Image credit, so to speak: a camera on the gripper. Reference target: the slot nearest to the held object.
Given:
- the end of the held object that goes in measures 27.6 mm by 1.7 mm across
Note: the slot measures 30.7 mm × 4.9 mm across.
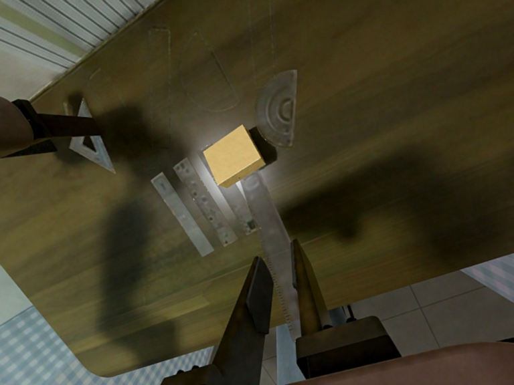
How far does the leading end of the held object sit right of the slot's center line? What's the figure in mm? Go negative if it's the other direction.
-1.7
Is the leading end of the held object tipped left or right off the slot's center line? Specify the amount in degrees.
right, 4°
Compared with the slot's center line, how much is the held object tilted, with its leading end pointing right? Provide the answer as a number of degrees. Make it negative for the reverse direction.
+4
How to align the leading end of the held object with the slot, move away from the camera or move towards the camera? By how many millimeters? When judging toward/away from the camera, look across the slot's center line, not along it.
Can't tell exactly from this view: somewhere between 3.0 mm towards and 10.0 mm away. I'd look again from closer, or from another side.
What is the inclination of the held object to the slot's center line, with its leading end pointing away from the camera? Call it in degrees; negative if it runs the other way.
+19
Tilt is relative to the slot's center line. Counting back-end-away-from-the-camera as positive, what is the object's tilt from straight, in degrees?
-19 degrees
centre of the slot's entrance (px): (249, 172)
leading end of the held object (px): (249, 174)
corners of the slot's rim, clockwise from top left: (238, 177), (259, 164), (260, 166), (239, 178)
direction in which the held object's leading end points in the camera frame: [-0.29, -0.75, 0.59]
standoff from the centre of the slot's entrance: 3.4 mm
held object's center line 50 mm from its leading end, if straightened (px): (267, 210)
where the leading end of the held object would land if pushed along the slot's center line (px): (248, 172)
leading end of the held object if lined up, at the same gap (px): (250, 174)
